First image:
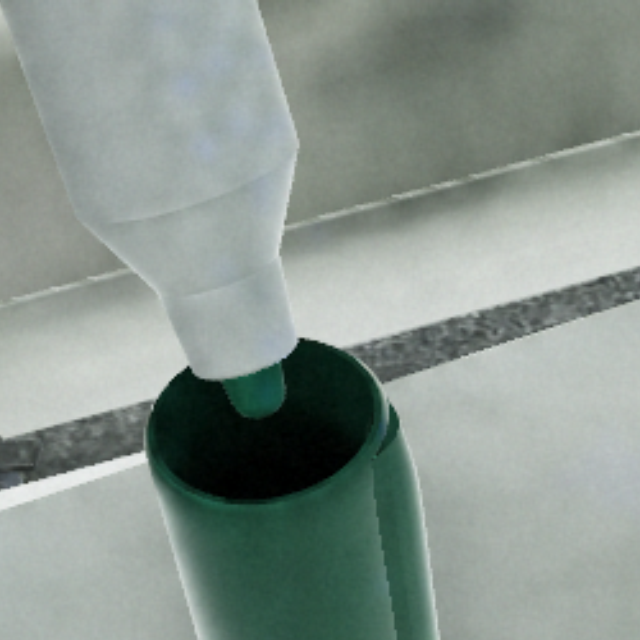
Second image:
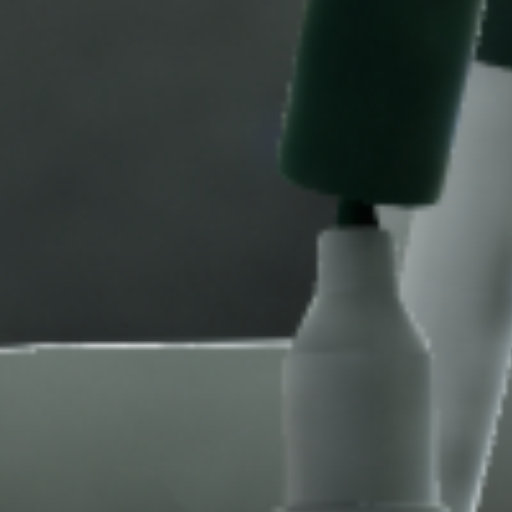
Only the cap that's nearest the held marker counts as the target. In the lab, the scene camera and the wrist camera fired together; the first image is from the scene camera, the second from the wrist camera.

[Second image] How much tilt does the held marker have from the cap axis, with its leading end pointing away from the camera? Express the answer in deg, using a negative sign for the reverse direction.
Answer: 22
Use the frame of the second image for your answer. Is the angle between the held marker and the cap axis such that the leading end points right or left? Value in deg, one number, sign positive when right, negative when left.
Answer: -12
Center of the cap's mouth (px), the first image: x=263, y=419
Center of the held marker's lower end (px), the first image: x=264, y=414
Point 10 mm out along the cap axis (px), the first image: x=242, y=301
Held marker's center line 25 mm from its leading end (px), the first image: x=139, y=30
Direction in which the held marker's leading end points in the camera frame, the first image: [0.30, 0.85, 0.44]
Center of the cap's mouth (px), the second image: x=357, y=185
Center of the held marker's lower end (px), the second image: x=356, y=191
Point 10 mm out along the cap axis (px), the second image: x=339, y=285
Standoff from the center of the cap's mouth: 0.6 mm
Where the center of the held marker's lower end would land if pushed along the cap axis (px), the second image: x=357, y=185
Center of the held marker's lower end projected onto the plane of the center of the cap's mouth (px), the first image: x=265, y=420
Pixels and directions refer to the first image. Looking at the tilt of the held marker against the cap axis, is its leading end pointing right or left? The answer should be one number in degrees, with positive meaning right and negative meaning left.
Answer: 7
